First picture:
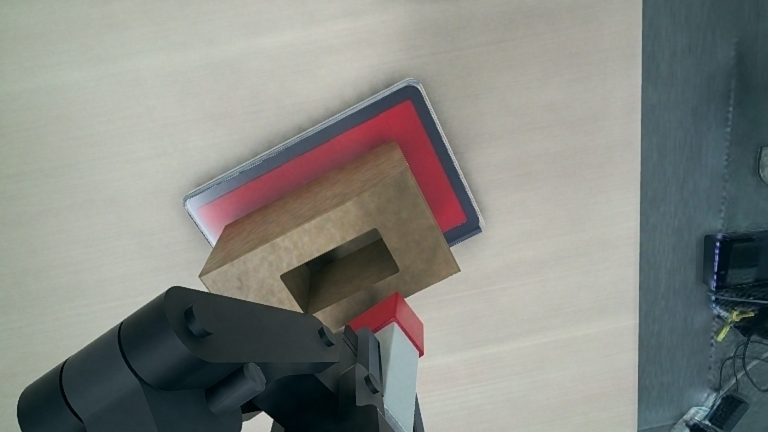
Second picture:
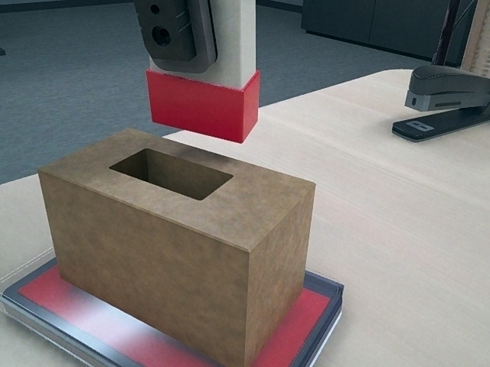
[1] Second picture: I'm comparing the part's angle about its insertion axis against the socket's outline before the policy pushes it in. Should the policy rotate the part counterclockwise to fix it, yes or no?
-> No.

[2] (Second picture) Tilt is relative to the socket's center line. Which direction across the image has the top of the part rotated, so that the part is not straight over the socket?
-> Left

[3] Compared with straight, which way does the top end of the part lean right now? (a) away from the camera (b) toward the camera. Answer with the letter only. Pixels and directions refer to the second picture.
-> b

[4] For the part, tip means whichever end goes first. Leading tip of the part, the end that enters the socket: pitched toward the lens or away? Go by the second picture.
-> Away

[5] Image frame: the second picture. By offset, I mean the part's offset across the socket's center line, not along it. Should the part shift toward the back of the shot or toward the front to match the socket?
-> Toward the front

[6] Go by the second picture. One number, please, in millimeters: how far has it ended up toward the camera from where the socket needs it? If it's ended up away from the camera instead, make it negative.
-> -19 mm

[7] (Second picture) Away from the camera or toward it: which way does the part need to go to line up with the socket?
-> toward

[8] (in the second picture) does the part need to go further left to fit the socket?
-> yes

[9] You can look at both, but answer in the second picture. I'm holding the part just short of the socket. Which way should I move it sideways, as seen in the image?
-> Left.

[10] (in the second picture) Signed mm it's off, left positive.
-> -14 mm
